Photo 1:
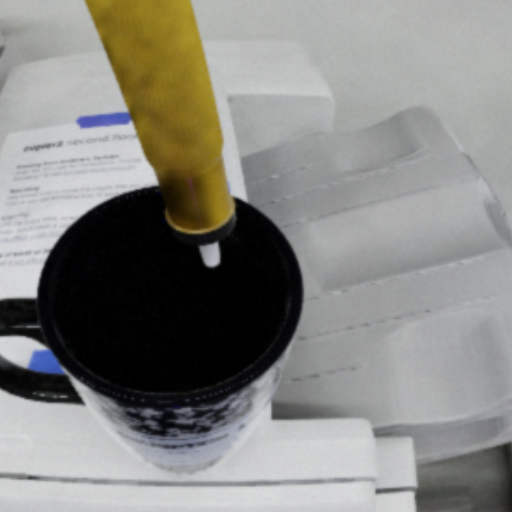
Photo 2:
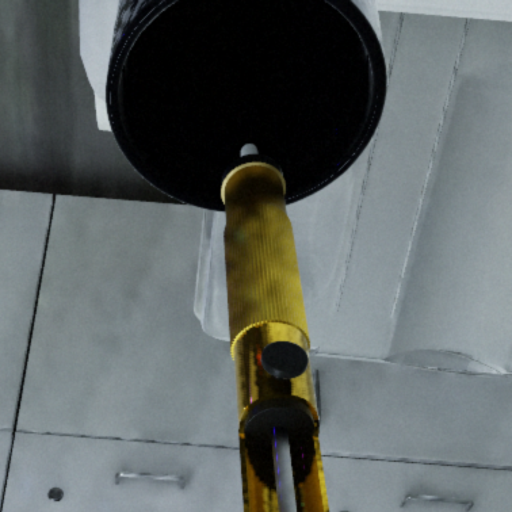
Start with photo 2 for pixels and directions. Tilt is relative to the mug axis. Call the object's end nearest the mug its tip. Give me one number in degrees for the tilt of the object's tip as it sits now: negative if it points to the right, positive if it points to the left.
+3.2°

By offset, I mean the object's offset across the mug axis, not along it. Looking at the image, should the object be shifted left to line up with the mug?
Yes

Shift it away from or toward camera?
Toward

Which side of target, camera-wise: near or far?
Far.

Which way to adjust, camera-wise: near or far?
Near.

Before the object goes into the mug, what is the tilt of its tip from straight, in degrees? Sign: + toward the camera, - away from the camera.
-7.5°
